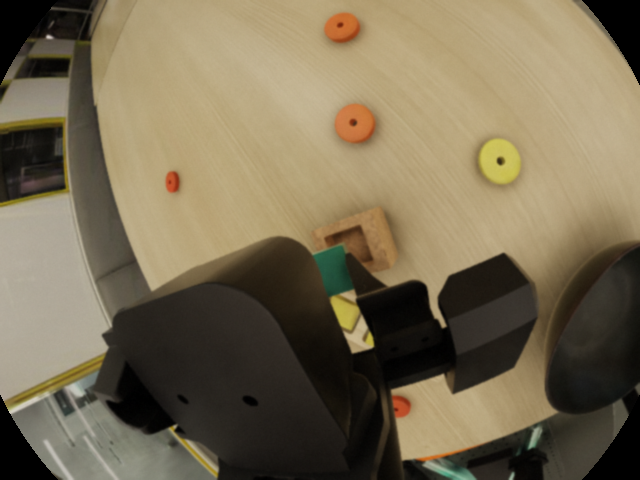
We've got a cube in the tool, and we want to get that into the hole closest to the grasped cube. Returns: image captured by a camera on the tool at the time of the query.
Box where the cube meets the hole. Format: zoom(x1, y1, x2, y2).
zoom(260, 200, 390, 330)
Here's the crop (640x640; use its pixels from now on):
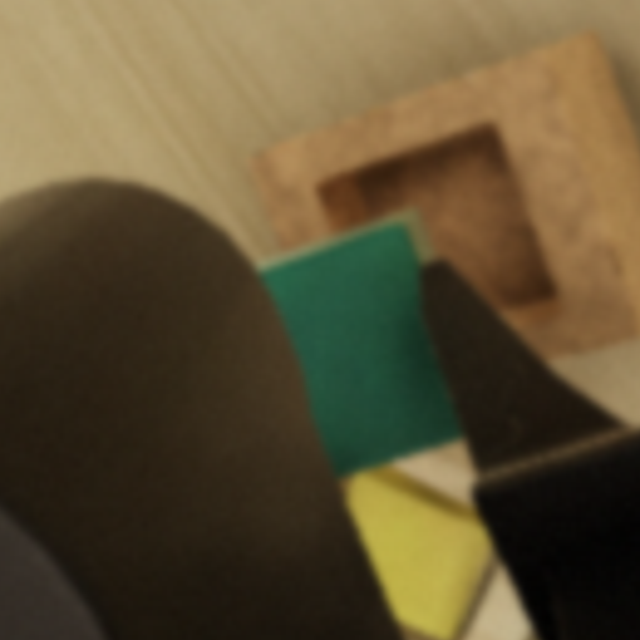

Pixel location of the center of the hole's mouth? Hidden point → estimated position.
(435, 247)

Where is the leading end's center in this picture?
(353, 334)

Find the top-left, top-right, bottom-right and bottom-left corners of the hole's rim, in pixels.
(313, 183), (495, 119), (564, 315), (380, 363)

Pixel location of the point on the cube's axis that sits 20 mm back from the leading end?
(334, 360)

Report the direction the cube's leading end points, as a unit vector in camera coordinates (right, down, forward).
[0.18, -0.08, 0.98]

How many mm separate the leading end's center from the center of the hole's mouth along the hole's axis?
18.8 mm

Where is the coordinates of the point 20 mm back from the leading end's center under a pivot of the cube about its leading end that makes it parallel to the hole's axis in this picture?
(295, 377)

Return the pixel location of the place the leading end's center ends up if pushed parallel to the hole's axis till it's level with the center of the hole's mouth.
(398, 300)

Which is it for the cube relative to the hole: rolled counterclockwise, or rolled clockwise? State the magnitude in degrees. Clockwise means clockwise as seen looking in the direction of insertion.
0°

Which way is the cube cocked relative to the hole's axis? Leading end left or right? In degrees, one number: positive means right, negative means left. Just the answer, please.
-17

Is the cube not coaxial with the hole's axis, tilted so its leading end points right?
No

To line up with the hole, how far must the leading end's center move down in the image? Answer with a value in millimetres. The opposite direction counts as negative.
-10.4

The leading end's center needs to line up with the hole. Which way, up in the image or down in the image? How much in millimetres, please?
Up, 10.4 mm

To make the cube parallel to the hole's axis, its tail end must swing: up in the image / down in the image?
Down

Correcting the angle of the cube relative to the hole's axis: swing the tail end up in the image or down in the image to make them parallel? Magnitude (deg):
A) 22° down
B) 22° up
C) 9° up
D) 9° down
D
